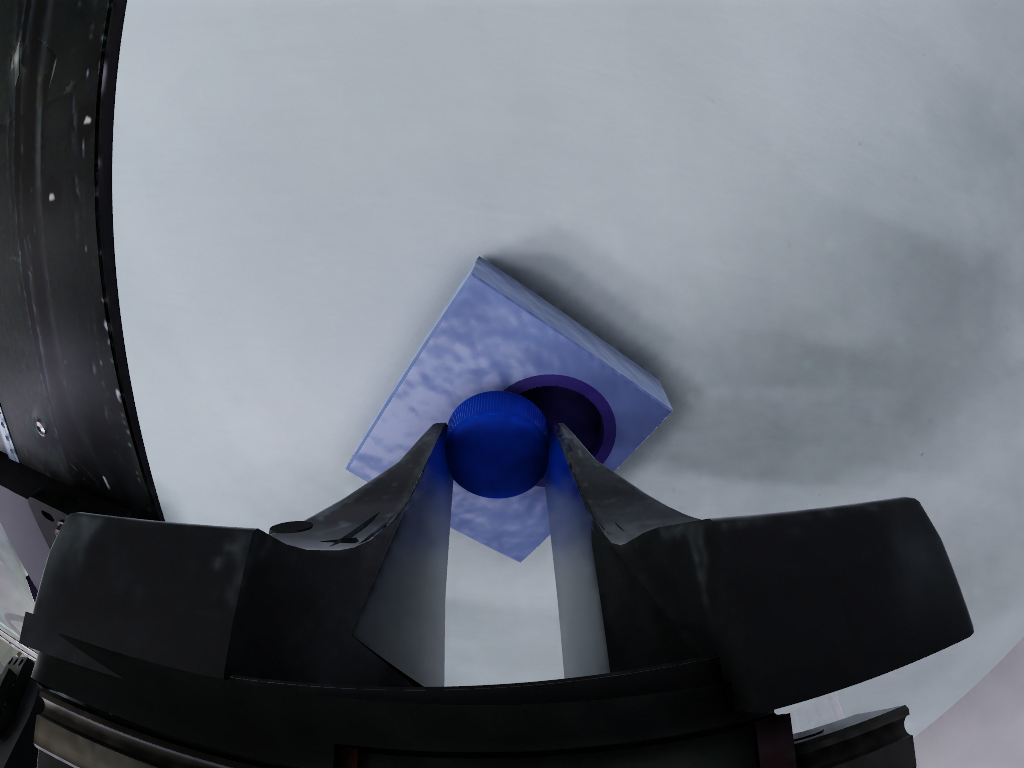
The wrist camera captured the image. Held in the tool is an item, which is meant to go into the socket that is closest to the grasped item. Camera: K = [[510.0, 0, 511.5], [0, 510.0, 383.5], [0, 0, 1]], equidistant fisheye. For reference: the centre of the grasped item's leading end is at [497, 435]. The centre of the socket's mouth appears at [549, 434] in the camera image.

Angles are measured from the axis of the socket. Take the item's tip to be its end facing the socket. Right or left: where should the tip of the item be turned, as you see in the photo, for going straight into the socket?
right

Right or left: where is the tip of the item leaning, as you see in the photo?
left

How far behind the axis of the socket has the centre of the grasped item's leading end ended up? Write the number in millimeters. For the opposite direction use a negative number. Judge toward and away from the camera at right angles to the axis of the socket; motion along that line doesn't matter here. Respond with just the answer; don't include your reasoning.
0

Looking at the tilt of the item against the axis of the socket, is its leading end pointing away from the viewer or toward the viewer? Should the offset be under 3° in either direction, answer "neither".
neither
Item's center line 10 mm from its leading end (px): [497, 454]
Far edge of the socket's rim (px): [546, 478]
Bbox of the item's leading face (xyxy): [446, 390, 548, 476]
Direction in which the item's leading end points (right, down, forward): [-0.01, -0.45, 0.89]
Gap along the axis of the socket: 2 mm
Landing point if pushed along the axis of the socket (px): [498, 431]
